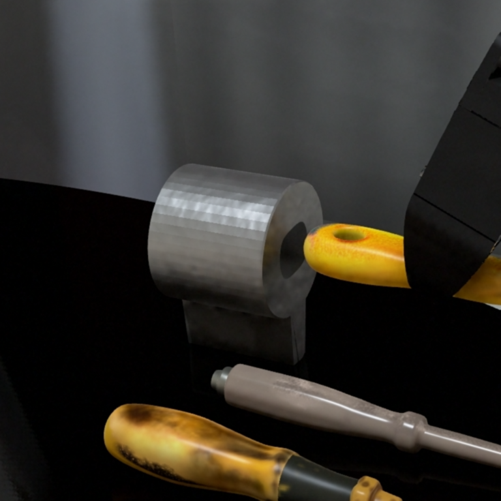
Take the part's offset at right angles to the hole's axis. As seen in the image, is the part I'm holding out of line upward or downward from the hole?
upward
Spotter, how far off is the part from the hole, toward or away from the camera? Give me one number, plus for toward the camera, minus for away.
+7.3 mm
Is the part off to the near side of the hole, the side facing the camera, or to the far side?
near
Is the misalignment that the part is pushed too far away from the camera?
No
